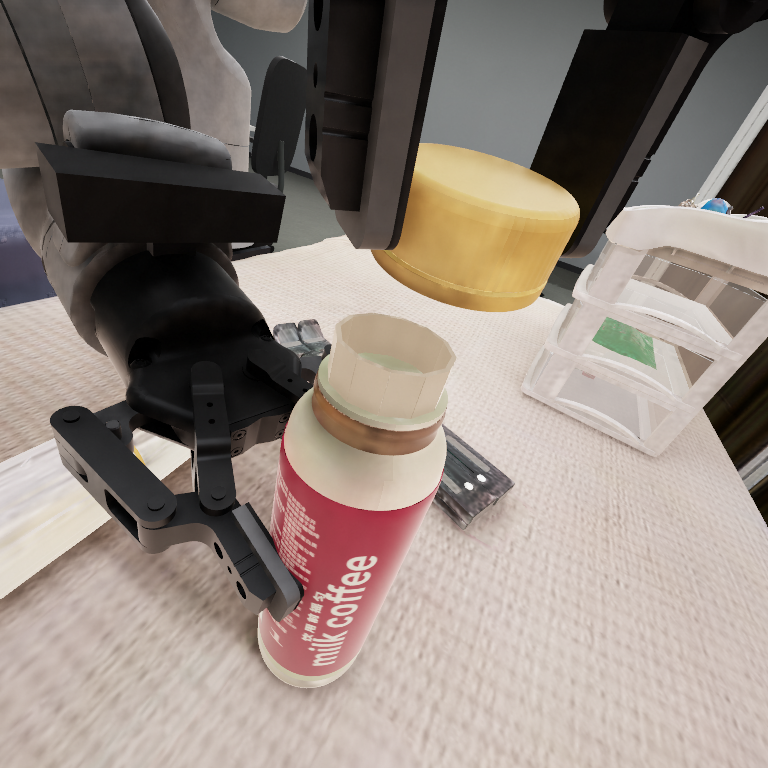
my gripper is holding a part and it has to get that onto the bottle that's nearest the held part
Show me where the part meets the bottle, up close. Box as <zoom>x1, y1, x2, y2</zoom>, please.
<zoom>250, 130, 590, 470</zoom>
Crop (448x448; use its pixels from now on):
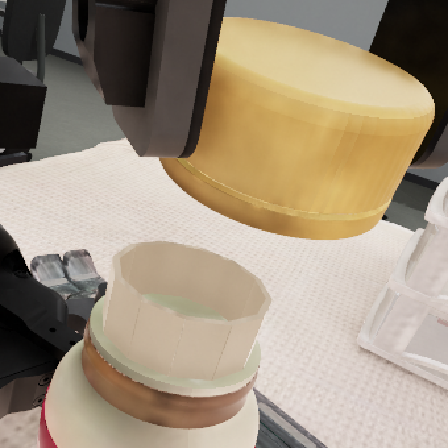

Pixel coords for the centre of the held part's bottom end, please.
(270, 172)

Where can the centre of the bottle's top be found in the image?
(193, 277)

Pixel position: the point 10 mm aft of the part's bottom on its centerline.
(291, 114)

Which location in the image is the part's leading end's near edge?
(256, 230)

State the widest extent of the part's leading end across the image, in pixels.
233

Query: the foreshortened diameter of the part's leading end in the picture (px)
101

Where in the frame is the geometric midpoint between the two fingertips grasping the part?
(291, 106)

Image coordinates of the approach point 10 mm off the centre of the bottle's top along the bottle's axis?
(207, 233)

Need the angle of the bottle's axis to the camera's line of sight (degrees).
63.9

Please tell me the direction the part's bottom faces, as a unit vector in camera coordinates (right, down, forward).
[-0.20, 0.69, 0.69]

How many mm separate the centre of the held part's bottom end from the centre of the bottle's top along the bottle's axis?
25 mm

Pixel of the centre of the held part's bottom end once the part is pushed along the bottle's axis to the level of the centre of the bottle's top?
(227, 296)

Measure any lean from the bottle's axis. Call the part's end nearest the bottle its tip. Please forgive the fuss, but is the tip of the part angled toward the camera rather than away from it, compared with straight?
No

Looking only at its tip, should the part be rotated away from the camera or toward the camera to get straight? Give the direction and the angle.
Toward the camera, 10.9°

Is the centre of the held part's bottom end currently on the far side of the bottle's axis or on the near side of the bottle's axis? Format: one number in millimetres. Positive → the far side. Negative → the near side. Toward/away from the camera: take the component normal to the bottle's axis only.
-3

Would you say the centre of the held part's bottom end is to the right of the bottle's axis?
Yes

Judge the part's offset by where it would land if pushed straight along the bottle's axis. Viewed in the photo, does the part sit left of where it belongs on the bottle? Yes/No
No

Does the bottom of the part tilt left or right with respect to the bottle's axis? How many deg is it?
0.2 degrees right
